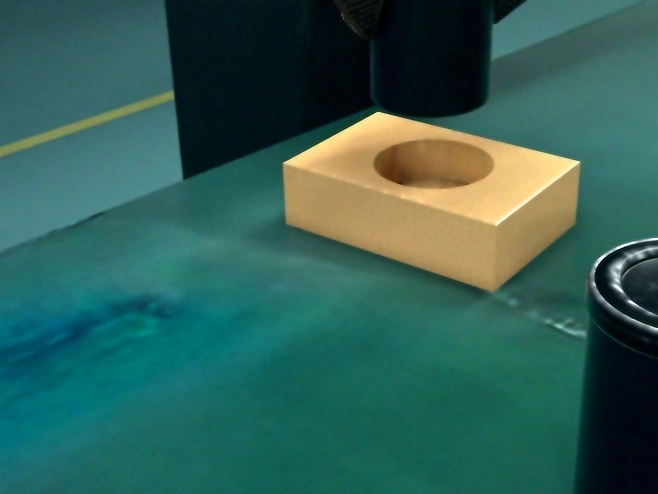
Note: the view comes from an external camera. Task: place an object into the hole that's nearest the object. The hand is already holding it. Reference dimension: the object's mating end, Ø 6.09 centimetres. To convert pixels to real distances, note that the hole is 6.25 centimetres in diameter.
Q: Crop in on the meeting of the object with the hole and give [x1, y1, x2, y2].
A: [300, 0, 630, 330]
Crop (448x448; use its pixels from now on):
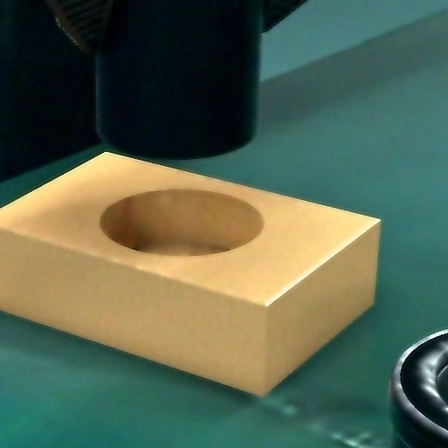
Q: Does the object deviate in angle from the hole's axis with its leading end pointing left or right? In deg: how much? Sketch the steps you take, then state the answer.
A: Leading end at [177, 129]
30 mm back along its center line: [178, 53]
If it were straight, that would be at [178, 53]
The difference has a component of 0.0 px right
At about 2.71 px/mm, that's 0.0 / 2.71 = 0.0 mm
Its upper end leans asin(0.0 / 30) = 0° that way
Final answer: 0°
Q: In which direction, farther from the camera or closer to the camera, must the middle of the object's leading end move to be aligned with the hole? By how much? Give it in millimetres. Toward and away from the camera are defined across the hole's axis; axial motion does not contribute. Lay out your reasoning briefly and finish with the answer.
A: Leading end at [177, 129], hole at [181, 221]
Gap along the axis ≈ 32.7 mm
Pushed straight in, it lands at [175, 208]
Its miss has a component of 12.3 px farther from the camera
Scale that way ≈ 1.05 px/mm
Offset = 12.3 / 1.05 = 11.7 mm
Final answer: closer, 11.7 mm
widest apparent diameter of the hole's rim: 164 px
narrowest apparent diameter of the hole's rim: 67 px
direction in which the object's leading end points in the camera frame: [0.03, 0.87, 0.48]
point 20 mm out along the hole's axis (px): [182, 172]
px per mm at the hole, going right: 2.6
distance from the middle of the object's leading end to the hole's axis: 11.9 mm
